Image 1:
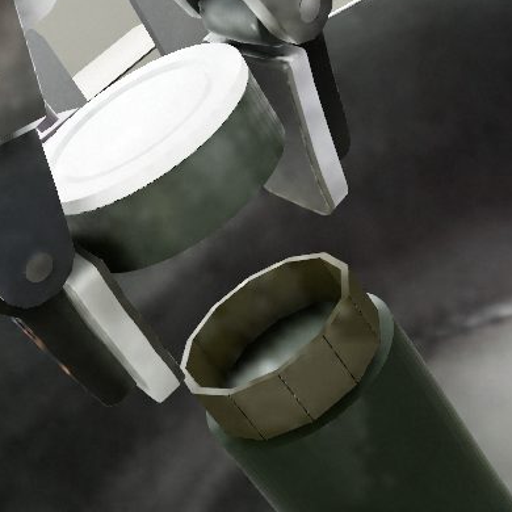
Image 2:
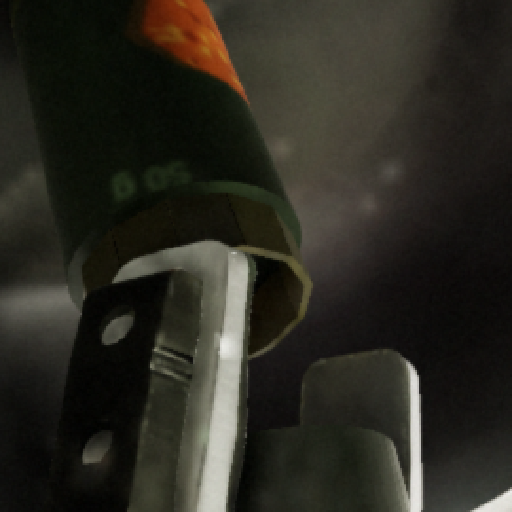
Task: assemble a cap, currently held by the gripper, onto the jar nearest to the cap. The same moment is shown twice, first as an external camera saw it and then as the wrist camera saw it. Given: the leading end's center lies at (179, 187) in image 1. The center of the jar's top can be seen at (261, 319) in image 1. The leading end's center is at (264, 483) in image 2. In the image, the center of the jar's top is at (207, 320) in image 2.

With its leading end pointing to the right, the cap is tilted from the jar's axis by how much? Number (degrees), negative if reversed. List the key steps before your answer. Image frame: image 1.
Leading end at (179, 187)
10 mm back along its center line: (146, 141)
If it were straight, that would be at (143, 140)
The difference has a component of 1.4 px to the right
At about 6.19 px/mm, that's 1.4 / 6.19 = 0.2 mm
Its rear end leans asin(0.2 / 10) = 1° that way, so its leading end points to the left
Answer: -1
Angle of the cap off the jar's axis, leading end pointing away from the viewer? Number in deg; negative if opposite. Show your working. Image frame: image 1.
Leading end at (179, 187)
10 mm back along its center line: (146, 141)
If it were straight, that would be at (143, 140)
The difference has a component of 1.8 px toward the viewer
At about 1.3 px/mm, that's 1.8 / 1.3 = 1.4 mm
Its rear end leans asin(1.4 / 10) = 8° that way, so its leading end points away from the viewer
Answer: 8
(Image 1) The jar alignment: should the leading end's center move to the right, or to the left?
left
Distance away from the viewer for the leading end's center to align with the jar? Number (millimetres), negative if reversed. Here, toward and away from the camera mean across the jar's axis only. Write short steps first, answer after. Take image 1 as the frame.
Image 1: leading end at (179, 187), jar at (261, 319)
Image 2: leading end at (264, 483), jar at (207, 320)
Let g be the gap along the axis, d the offset away from image 1's camera, and s the offset to the right in image 1
s ≈ 2.5 mm
In image 1 it looks 25.5 mm out along the axis: 0.88 g + 0.47 d = 25.5
In image 2 it looks 0.6 mm across the axis (right is positive): 0.98 d + 0.2 s = 0.6
Solving: g = 28.9 mm, d = 0.1 mm
Answer: -0.1
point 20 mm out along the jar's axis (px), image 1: (197, 236)
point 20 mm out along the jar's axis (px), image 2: (241, 426)
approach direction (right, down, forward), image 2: [-0.35, -0.76, 0.54]
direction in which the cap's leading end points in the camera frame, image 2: [-0.23, -0.82, 0.52]
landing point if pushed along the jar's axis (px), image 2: (213, 326)
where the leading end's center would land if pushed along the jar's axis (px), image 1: (272, 310)
